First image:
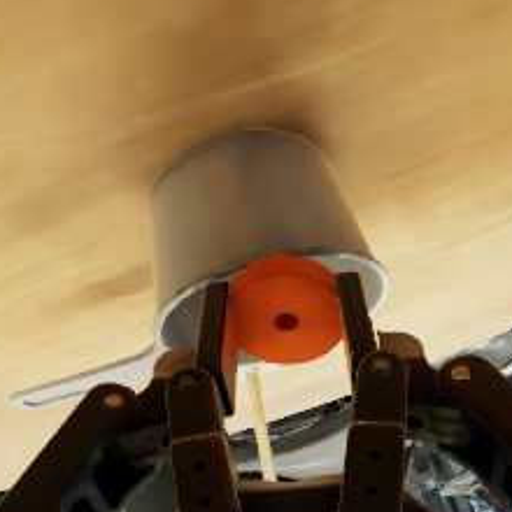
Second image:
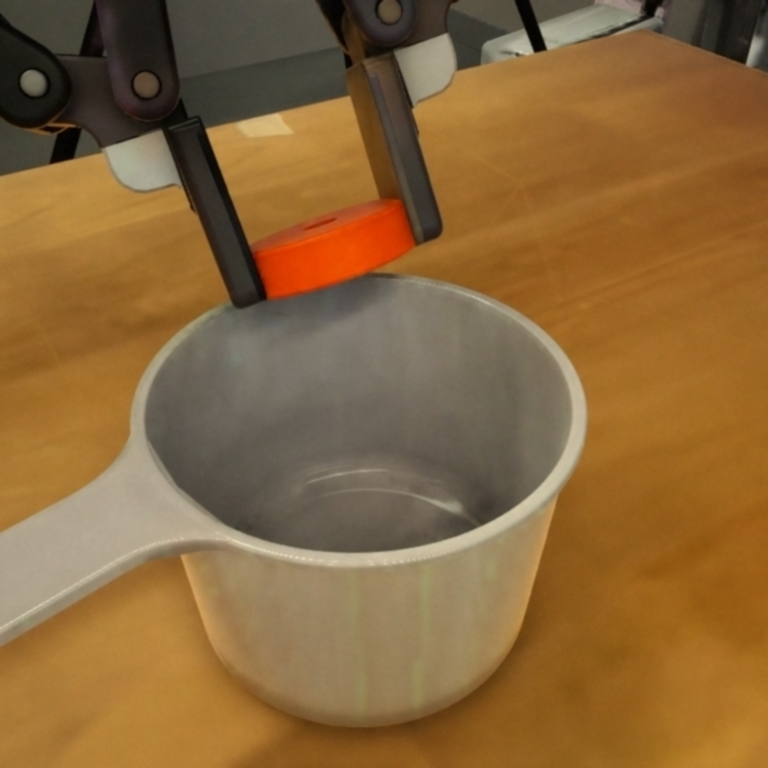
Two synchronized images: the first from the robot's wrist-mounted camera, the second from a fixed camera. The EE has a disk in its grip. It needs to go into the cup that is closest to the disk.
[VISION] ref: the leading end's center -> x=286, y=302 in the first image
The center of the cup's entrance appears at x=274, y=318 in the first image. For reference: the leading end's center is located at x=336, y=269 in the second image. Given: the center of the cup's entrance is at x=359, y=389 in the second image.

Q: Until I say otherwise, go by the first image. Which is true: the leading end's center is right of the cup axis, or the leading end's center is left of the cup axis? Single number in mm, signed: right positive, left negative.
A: 5.3
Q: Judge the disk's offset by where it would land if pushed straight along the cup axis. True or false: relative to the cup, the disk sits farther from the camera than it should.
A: False
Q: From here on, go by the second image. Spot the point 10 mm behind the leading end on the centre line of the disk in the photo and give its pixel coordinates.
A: x=321, y=224
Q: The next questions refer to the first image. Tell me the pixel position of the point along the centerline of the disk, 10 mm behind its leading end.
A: x=287, y=323
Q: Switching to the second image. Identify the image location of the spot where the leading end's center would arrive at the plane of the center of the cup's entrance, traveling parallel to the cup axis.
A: x=337, y=304
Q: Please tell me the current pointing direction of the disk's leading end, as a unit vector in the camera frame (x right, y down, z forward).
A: [0.31, 0.91, 0.29]
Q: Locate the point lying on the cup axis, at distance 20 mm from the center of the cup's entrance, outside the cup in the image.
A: x=357, y=302
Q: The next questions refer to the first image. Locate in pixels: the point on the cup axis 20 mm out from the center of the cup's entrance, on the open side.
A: x=289, y=369
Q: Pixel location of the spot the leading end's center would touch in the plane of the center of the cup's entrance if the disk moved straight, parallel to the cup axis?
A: x=279, y=277
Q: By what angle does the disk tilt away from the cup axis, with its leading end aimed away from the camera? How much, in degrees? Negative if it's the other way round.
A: 26
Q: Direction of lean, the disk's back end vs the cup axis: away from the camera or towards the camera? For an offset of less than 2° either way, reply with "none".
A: Towards
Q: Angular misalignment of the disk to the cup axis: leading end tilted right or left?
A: Right
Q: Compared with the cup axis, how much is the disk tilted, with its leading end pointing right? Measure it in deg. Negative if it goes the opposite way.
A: 10
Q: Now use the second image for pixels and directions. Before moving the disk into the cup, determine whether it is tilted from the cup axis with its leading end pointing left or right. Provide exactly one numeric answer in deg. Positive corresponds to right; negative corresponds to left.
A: 17
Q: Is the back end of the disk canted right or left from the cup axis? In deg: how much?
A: Left, 17°
